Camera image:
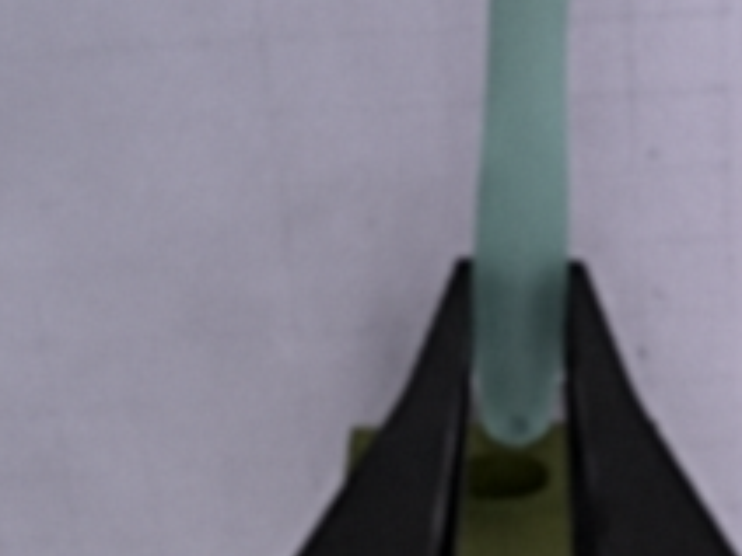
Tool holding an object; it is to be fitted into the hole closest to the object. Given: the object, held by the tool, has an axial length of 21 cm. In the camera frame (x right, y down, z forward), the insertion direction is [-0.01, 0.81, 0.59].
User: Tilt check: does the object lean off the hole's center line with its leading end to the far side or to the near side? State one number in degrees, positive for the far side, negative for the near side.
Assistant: +1
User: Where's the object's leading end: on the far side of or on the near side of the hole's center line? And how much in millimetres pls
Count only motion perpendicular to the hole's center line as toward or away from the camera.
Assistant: 5 mm to the far side
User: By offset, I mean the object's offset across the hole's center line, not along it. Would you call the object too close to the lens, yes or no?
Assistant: No
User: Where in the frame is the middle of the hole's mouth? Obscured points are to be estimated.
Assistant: (499, 475)
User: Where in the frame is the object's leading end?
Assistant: (515, 440)
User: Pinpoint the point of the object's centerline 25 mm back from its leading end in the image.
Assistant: (518, 364)
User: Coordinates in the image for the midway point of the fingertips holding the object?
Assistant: (519, 274)
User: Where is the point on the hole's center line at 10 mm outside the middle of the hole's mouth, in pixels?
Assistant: (500, 447)
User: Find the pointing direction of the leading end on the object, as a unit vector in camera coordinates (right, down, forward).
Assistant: [-0.01, 0.79, 0.61]
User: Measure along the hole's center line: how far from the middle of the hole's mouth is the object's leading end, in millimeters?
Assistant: 7 mm
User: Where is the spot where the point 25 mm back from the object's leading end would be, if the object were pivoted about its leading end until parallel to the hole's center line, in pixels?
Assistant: (518, 362)
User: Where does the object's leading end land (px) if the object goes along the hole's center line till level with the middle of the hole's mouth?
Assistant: (515, 459)
